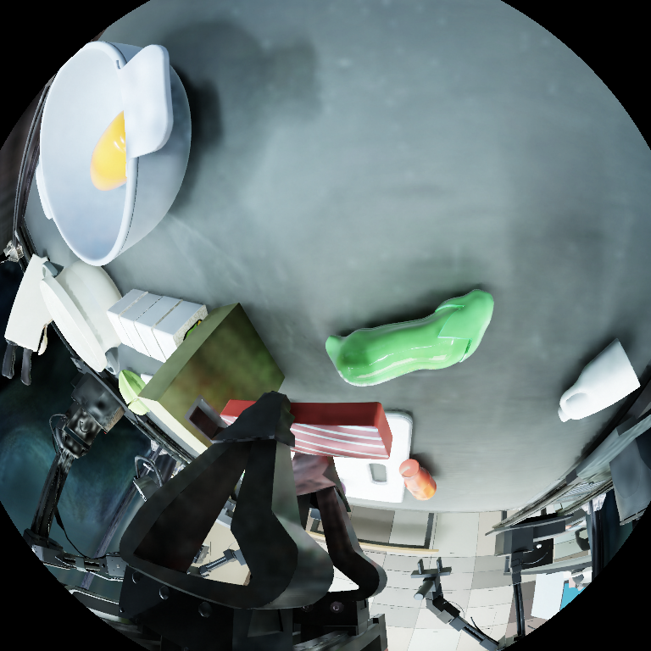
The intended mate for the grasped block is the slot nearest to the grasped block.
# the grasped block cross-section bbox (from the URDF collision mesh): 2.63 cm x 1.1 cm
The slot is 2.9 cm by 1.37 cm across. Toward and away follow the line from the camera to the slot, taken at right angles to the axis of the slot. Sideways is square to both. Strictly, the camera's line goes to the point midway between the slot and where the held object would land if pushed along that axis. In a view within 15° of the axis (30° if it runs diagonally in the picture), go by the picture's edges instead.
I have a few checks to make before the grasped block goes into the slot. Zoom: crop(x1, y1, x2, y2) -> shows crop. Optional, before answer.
crop(110, 260, 430, 580)
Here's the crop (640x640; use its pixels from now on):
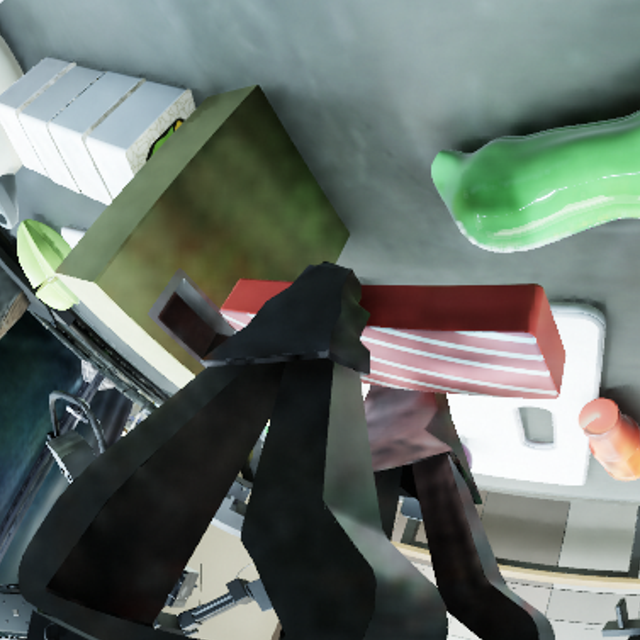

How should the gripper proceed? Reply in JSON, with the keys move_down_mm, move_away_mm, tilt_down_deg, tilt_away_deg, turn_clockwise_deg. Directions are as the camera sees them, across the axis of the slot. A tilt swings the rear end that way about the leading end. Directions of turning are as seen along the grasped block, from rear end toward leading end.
{"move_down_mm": 4.2, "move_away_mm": -4.2, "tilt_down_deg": 1, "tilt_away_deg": 1, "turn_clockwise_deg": -2}

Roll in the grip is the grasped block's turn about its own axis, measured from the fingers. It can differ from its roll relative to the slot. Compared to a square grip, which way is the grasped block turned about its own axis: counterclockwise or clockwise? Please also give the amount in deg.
1 degree clockwise
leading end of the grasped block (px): (256, 324)
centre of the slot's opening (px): (203, 329)
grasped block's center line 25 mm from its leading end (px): (330, 334)
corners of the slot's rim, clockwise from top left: (183, 277), (243, 339), (222, 376), (157, 317)
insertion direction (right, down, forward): [-0.90, 0.12, 0.42]
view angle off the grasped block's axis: 44 degrees
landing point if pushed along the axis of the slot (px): (216, 317)
